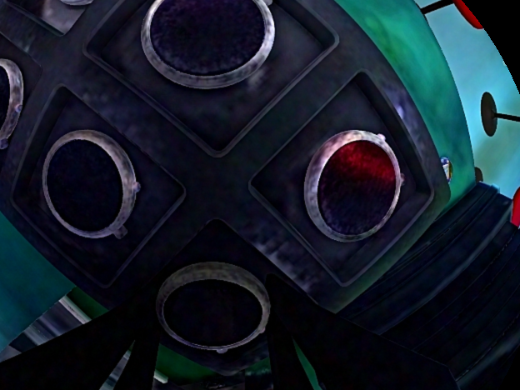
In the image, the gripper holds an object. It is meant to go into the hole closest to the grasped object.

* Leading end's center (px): [213, 304]
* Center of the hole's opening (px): [223, 311]
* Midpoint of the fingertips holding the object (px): [213, 289]
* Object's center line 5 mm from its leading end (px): [212, 313]
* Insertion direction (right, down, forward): [0.06, -0.38, 0.92]
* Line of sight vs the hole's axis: 45°
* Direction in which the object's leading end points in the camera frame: [0.04, -0.37, 0.93]
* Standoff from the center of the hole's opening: 2.1 mm
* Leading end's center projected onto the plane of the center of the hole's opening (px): [213, 301]
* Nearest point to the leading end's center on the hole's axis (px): [223, 314]

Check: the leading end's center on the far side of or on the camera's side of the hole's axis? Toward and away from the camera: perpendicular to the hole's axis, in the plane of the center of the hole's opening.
Camera's side

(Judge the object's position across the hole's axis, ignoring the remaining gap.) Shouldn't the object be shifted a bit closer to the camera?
No

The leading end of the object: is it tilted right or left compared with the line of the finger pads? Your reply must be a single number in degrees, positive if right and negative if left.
1

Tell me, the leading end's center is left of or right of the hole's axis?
Left

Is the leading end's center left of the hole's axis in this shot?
Yes

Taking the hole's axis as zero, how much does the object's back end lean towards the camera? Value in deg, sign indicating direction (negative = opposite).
1
